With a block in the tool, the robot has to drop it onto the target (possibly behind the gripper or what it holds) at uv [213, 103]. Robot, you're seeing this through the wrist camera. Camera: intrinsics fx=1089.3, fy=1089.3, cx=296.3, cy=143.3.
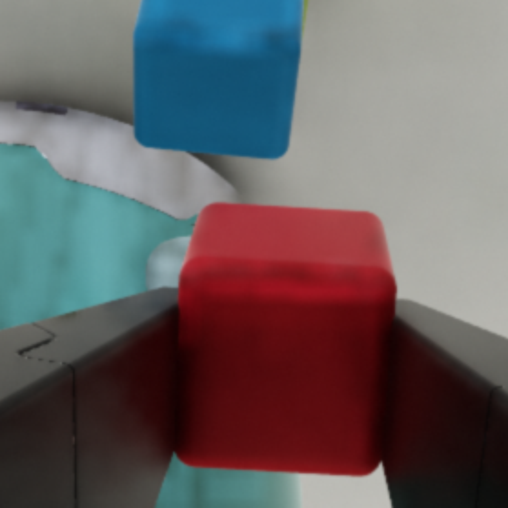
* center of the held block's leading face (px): (286, 293)
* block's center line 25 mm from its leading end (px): (282, 373)
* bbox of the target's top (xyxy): [134, 34, 298, 165]
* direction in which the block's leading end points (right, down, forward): [0.01, -0.24, 0.97]
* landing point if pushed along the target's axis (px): (295, 116)
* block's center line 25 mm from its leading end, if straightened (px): (278, 453)
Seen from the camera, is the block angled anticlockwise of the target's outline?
Yes
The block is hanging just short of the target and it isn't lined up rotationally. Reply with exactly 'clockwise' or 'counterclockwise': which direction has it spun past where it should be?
counterclockwise
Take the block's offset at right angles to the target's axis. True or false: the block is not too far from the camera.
False
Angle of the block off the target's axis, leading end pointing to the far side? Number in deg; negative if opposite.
29
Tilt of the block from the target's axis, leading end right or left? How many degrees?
right, 2°
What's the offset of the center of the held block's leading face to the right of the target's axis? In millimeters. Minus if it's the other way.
13.6
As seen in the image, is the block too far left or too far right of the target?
Too far right
